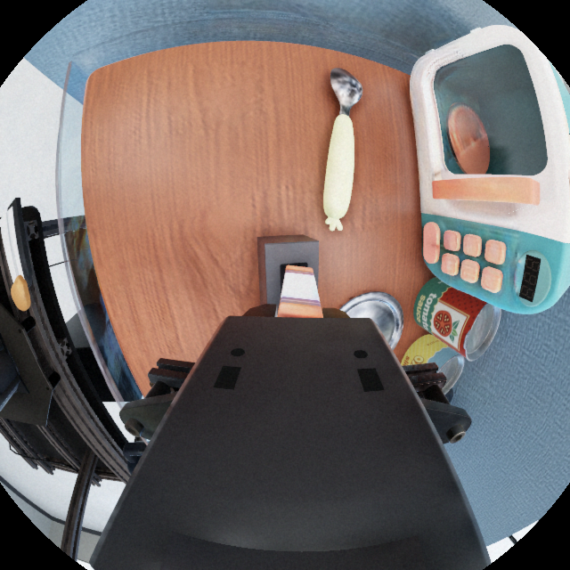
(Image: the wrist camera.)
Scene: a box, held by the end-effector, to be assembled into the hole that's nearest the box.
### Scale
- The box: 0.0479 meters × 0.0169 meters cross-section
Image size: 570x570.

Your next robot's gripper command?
Swing the box's back end 17° right, pivoting on its leading end. Roll it 7° counterclockwise, as seen from its back end. Then push it straight in.

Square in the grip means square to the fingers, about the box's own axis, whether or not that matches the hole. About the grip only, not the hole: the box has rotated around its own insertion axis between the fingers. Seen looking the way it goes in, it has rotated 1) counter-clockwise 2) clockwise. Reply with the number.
2

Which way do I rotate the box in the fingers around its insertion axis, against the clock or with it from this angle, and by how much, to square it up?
Against the clock, 6°

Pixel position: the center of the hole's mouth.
(294, 298)

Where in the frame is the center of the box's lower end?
(295, 300)

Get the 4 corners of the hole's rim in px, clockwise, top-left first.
(279, 264), (307, 262), (306, 328), (281, 332)

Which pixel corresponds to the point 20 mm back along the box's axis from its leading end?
(295, 313)

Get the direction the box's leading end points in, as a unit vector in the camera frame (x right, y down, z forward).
[0.05, -0.33, 0.94]

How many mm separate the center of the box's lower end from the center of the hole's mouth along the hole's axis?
4.1 mm

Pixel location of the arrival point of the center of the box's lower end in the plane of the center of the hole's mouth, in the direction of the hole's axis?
(293, 298)

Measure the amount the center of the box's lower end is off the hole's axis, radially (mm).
0.5 mm
